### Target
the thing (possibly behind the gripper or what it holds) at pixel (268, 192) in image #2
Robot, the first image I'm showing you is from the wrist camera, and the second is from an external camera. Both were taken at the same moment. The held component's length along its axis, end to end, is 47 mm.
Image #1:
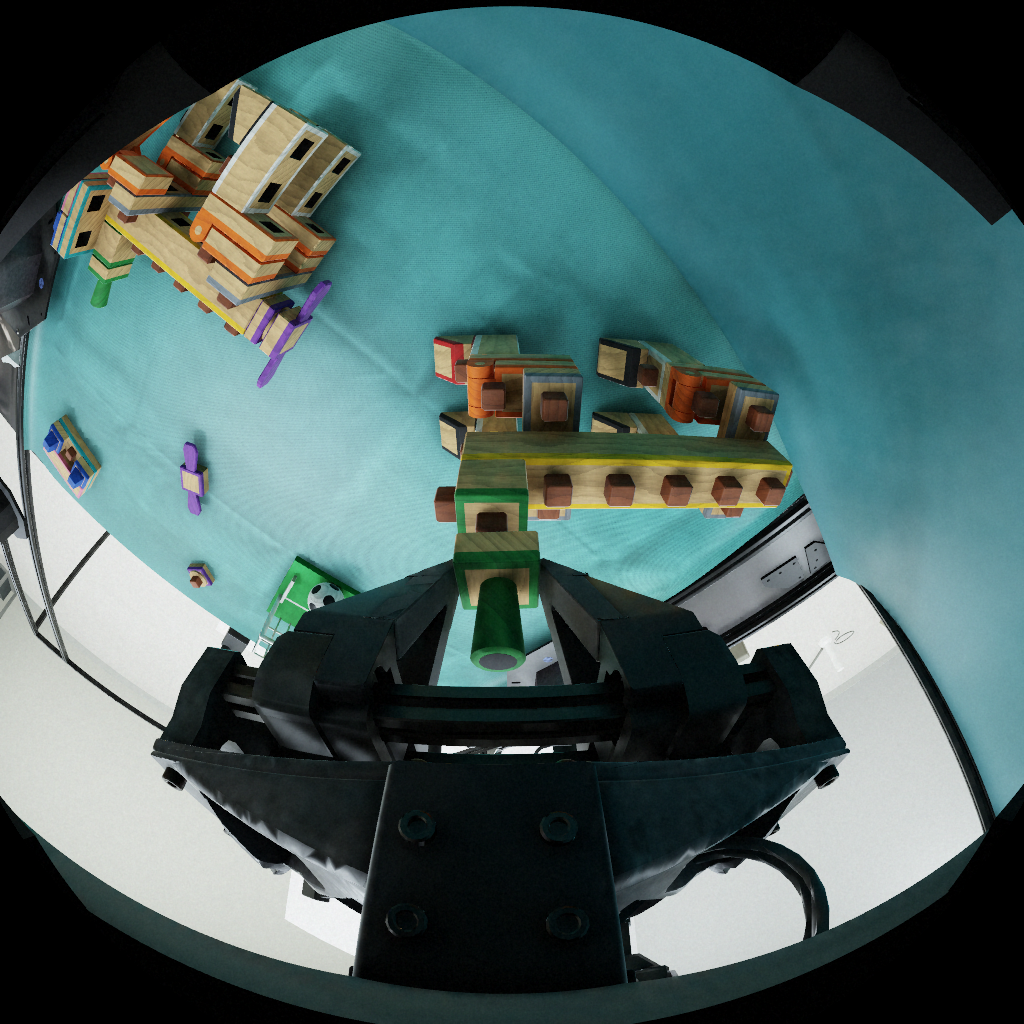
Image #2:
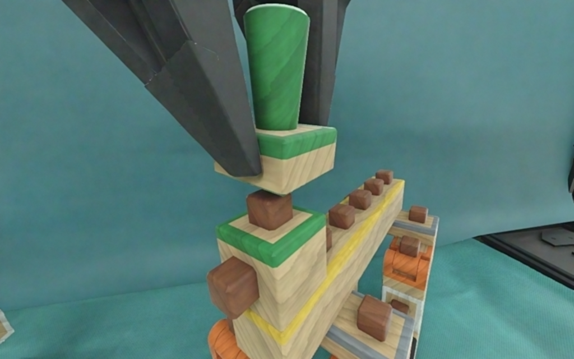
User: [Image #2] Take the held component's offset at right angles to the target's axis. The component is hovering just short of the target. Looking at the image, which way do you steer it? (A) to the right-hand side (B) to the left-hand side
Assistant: B
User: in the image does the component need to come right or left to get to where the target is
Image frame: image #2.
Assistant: left
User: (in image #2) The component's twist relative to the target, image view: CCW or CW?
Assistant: CCW
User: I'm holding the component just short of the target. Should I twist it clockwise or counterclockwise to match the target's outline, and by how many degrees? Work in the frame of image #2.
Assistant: Clockwise, 2 degrees.
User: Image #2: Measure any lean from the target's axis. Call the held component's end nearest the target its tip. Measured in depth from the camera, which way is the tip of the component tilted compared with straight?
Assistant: Away from the camera
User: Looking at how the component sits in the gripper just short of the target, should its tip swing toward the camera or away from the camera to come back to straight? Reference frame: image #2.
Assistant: Its tip should swing 5° toward the camera.
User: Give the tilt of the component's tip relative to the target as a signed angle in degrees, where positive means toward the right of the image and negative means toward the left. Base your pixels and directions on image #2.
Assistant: -5°
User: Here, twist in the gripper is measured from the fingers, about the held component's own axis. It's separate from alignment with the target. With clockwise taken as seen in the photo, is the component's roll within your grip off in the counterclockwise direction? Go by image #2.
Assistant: Yes
